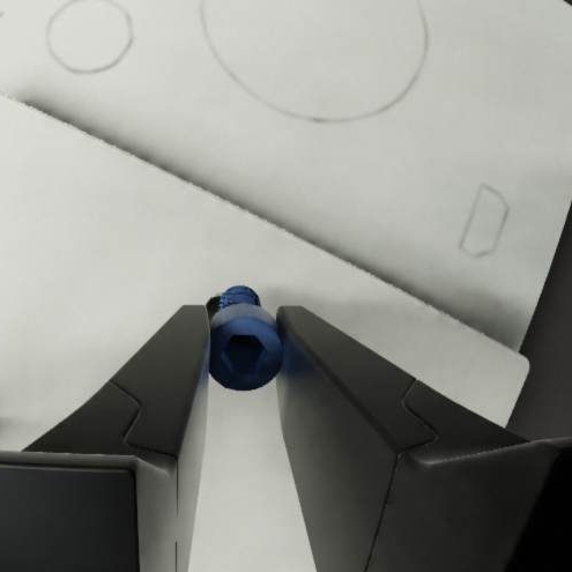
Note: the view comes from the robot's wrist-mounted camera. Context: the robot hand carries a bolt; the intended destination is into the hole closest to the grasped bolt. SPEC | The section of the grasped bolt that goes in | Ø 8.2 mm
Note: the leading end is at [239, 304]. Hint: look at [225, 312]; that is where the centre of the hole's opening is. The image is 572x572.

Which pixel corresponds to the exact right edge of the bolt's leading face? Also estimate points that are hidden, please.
[260, 304]

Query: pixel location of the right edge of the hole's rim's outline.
[245, 312]

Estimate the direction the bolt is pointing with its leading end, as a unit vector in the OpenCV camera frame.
[0.07, -0.22, 0.97]

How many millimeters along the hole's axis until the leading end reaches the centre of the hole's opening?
Unclear from nearly end-on: roughly 8 to 23 mm. A look from the side would help.

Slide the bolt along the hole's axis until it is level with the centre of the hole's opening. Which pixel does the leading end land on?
[232, 307]

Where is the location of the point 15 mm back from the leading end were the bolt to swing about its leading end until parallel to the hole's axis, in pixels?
[248, 300]

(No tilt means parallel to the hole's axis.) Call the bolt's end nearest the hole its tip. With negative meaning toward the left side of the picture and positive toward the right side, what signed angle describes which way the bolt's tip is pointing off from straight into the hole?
+5°

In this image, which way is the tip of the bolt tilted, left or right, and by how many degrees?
Right, 5 degrees

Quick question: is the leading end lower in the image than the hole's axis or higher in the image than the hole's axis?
Higher

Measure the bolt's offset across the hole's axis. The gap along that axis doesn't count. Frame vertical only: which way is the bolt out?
Toward the top

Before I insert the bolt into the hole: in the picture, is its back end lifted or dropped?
Dropped

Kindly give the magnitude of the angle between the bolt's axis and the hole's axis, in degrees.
20
